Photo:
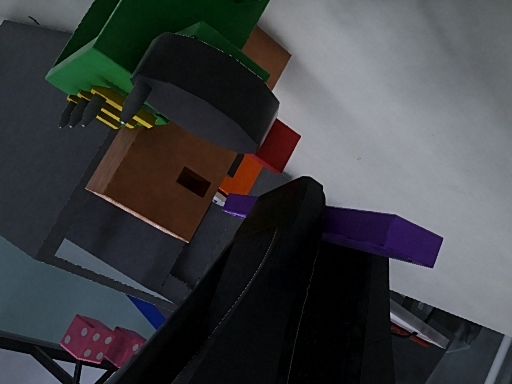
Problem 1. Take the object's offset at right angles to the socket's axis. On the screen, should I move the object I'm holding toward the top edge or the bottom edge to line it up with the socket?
top
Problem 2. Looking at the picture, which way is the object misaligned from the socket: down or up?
Down
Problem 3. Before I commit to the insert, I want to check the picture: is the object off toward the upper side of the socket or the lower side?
It's off toward the lower side in the picture.
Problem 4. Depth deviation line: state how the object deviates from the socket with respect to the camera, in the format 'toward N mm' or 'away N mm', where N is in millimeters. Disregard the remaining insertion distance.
away 4.2 mm
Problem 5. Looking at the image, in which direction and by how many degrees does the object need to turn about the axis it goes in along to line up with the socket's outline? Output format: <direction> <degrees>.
clockwise 7
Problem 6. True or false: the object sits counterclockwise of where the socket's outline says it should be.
True.
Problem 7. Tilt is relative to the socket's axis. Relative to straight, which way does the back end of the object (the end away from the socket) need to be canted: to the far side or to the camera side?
Far side
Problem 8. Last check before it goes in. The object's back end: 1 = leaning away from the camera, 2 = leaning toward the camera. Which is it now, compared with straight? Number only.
2
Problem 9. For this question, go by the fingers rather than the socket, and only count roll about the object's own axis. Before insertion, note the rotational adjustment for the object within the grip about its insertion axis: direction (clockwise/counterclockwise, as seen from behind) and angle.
Clockwise, 8°
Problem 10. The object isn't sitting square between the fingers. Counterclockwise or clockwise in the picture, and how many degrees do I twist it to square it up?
Clockwise, 8°
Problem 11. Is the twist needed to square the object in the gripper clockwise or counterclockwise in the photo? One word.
clockwise
